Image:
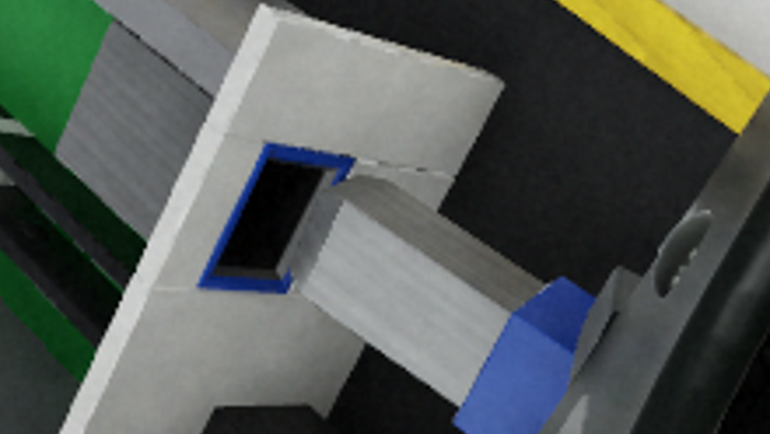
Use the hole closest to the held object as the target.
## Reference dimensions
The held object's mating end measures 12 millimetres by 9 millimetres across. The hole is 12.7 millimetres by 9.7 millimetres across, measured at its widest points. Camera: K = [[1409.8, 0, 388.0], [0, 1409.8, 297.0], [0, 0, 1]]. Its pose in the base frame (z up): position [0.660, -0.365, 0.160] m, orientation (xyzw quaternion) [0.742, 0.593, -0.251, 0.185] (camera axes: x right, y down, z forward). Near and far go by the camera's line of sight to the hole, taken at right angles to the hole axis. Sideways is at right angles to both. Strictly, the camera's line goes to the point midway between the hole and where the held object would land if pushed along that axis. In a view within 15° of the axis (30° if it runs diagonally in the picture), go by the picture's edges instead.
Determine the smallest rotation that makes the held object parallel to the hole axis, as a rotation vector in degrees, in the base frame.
[12, -13, 1]
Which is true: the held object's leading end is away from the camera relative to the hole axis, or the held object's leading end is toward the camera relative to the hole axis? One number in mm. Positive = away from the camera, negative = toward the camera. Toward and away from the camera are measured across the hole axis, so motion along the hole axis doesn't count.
0.2
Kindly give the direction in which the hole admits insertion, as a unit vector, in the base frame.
[-0.72, -0.69, -0.04]
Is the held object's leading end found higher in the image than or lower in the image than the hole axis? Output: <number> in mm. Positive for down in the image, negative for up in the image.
-3.1
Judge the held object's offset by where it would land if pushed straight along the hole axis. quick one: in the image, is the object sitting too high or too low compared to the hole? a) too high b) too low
a
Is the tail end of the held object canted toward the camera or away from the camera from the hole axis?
Away
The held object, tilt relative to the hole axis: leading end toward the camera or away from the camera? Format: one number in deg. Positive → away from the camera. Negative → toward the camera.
-17
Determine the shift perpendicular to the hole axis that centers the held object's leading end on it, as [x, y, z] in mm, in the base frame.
[1.9, -2.0, 1.3]
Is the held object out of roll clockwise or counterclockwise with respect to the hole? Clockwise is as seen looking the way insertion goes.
Counterclockwise
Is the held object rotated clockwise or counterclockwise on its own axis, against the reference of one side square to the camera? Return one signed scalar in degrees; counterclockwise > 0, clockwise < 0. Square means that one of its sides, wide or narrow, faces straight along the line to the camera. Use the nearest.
30
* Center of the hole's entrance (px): (277, 223)
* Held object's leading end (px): (321, 221)
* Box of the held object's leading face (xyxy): [282, 167, 361, 275]
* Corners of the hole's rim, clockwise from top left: (270, 160), (339, 172), (283, 281), (214, 276)
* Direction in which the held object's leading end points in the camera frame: [-0.79, -0.55, 0.26]
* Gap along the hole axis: 4.0 mm
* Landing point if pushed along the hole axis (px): (297, 201)
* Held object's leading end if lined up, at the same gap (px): (301, 243)
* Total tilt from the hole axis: 18 degrees
